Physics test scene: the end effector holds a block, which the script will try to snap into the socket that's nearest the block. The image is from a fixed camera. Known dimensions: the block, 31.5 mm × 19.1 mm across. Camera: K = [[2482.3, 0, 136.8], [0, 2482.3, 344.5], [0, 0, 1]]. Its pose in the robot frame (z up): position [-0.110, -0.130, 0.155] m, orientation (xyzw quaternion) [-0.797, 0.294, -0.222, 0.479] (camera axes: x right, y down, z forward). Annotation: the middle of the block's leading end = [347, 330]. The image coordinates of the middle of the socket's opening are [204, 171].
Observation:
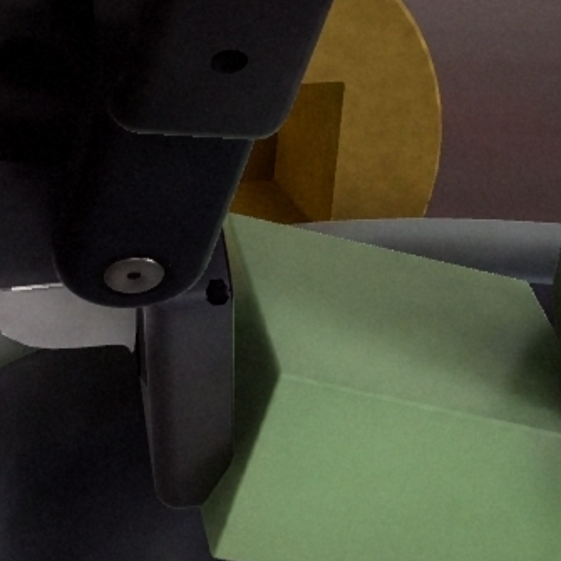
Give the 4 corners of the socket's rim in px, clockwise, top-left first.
[71, 95], [345, 81], [328, 242], [62, 261]
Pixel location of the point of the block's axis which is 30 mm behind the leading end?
[409, 493]
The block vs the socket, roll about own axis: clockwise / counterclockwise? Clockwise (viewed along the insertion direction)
Clockwise
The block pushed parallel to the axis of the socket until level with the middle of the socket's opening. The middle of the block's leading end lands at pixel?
[198, 151]
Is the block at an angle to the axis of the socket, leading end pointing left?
No
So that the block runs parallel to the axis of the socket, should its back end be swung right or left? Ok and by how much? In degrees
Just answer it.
Right, 11 degrees
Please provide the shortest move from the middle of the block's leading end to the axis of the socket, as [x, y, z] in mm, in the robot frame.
[0.9, -0.4, -2.5]
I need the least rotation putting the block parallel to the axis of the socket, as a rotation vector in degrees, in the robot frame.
[-2, 1, 11]
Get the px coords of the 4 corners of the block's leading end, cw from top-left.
[226, 209], [529, 280], [461, 443], [166, 380]
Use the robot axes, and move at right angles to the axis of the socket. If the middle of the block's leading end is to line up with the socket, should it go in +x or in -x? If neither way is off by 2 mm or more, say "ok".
ok
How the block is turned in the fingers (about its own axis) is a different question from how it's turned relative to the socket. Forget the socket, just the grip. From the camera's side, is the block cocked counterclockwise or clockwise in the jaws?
clockwise
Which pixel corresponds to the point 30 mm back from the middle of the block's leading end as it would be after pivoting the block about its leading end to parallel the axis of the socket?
[472, 480]
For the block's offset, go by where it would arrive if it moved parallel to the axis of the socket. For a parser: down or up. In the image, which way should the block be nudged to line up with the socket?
down
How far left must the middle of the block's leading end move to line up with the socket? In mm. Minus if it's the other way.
-0.8
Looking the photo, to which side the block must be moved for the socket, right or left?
Right
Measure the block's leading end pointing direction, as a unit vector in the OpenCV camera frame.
[-0.11, -0.48, 0.87]
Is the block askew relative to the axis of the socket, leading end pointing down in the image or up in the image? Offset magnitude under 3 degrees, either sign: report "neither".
neither
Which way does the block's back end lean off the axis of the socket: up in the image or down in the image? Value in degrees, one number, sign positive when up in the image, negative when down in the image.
-1
